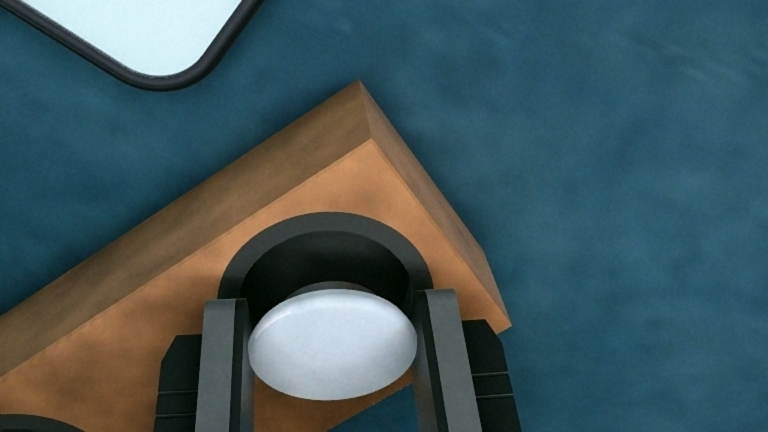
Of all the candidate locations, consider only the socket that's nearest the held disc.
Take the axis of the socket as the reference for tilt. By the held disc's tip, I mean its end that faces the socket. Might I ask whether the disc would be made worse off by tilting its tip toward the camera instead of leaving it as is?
Yes
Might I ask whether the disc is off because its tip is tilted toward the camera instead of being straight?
Yes
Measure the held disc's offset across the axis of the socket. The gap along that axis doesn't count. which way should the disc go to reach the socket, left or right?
left
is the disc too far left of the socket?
no
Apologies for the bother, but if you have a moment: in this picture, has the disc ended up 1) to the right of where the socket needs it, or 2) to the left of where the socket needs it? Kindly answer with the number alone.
1
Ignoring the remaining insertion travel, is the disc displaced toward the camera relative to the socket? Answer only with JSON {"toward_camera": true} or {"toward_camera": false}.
{"toward_camera": true}
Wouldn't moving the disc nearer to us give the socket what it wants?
No
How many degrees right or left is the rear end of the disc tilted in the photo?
1.6° left.
